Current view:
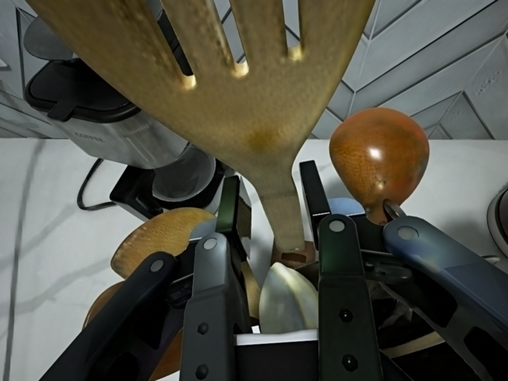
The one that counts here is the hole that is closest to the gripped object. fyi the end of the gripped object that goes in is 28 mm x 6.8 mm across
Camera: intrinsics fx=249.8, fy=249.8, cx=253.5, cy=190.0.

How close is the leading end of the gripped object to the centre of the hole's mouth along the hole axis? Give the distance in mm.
Hard to tell when looking along the axis: about 34 to 69 mm. A look from the side would settle it.
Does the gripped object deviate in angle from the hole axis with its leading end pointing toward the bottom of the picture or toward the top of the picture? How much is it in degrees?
up, 5 deg
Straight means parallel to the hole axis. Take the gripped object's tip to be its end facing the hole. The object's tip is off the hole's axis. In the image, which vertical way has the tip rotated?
Up
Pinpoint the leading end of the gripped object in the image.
(292, 249)
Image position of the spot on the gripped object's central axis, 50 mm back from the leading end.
(289, 239)
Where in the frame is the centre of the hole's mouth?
(293, 257)
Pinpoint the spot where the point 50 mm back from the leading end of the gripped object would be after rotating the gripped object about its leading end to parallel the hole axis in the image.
(293, 235)
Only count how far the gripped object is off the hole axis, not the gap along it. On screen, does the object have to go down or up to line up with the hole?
Up
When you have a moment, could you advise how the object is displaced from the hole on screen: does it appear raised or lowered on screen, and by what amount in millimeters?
Lowered, 5 mm
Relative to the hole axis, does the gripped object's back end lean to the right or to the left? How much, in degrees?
left, 5 deg
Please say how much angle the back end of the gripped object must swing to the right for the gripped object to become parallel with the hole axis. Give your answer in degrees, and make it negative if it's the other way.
5
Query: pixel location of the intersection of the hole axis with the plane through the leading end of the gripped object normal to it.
(294, 245)
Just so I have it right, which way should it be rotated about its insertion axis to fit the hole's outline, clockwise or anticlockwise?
Clockwise
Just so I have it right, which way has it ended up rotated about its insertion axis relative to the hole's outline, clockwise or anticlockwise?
Anticlockwise
